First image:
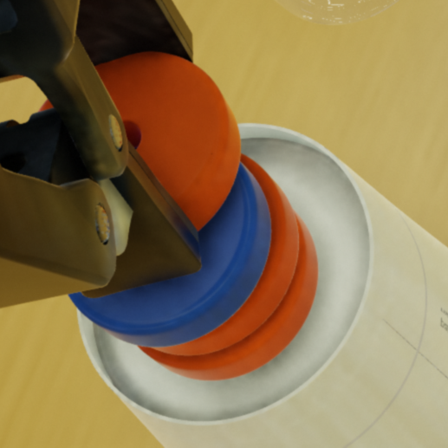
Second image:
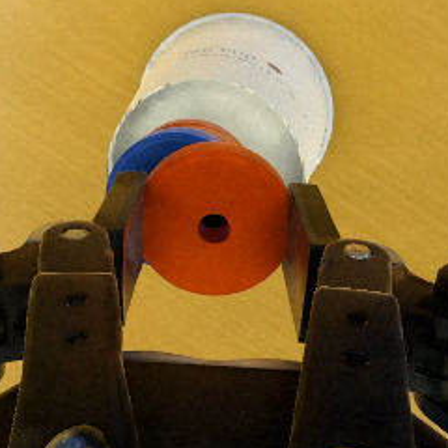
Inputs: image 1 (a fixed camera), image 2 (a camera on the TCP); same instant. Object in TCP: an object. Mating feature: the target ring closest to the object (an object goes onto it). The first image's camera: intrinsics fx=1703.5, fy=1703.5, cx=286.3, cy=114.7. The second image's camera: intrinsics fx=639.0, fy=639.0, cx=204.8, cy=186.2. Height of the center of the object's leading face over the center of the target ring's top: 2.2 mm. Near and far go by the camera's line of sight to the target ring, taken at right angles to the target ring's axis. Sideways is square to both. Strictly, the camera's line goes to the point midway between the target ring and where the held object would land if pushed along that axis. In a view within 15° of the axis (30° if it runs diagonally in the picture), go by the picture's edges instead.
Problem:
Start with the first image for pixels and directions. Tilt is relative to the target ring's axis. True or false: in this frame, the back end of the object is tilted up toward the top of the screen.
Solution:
True
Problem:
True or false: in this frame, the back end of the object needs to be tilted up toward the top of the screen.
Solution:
False
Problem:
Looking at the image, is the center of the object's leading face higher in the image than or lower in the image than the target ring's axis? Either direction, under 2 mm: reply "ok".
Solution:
Higher
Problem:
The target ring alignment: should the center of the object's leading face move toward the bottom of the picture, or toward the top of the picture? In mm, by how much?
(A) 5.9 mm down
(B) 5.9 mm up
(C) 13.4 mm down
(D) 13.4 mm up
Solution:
A
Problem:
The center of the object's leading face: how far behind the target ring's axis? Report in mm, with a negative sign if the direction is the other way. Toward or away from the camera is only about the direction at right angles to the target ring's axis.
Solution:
8.2
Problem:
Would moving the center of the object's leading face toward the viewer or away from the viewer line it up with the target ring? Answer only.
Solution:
Toward
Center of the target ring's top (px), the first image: [151, 226]
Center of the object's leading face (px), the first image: [140, 169]
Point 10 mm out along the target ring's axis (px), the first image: [126, 203]
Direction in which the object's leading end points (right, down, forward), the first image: [0.28, 0.53, 0.80]
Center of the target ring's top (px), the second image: [175, 206]
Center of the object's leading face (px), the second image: [214, 212]
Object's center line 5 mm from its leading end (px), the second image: [214, 220]
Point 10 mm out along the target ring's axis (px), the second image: [168, 220]
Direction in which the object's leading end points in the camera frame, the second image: [0.03, -0.36, 0.93]
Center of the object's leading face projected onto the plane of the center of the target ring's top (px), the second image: [215, 209]
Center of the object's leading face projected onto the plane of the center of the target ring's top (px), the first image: [145, 174]
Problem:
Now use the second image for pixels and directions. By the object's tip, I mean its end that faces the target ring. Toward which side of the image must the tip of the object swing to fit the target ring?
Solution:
Right
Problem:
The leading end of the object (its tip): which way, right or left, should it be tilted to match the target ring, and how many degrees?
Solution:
Right, 7°
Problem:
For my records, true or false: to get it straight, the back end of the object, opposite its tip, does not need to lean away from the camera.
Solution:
True
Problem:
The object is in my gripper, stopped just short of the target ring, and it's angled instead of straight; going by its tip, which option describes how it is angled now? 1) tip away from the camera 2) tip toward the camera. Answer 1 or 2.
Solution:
2
